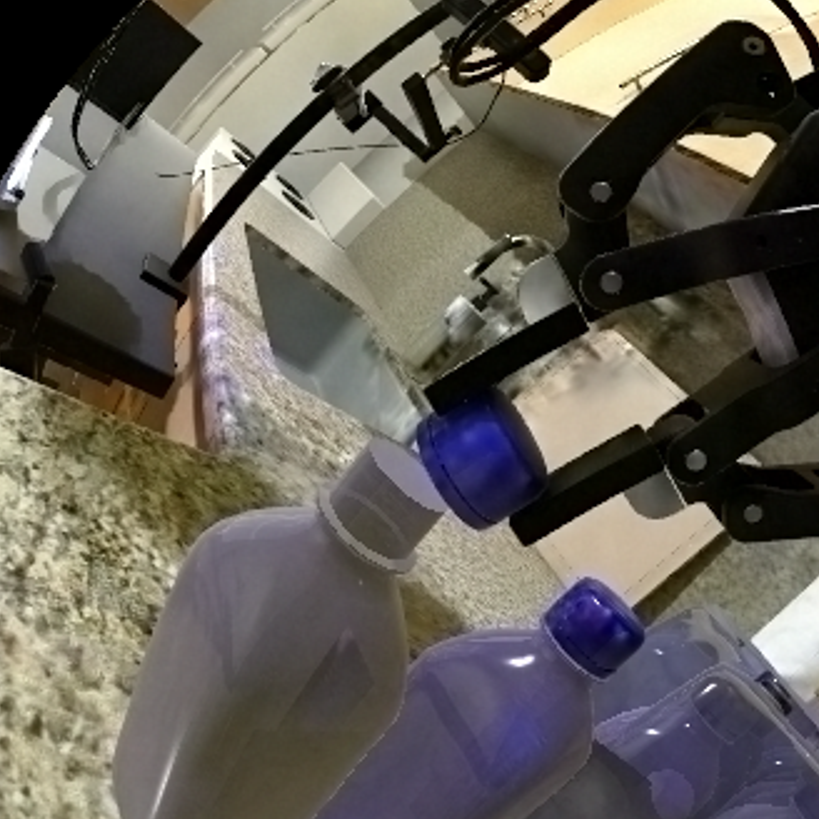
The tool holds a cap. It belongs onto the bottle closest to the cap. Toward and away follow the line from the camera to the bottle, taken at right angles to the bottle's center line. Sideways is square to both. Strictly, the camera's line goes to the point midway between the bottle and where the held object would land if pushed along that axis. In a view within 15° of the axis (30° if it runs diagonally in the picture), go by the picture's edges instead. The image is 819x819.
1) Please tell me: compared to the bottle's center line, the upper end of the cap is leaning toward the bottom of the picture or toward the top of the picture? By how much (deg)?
14 degrees down

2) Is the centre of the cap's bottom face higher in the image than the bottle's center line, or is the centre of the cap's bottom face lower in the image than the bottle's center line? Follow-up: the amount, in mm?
8.3 mm lower
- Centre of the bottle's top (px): (409, 473)
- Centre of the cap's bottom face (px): (454, 474)
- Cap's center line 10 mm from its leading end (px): (488, 452)
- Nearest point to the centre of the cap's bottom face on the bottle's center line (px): (430, 450)
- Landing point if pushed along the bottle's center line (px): (433, 498)
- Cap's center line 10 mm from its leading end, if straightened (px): (482, 444)
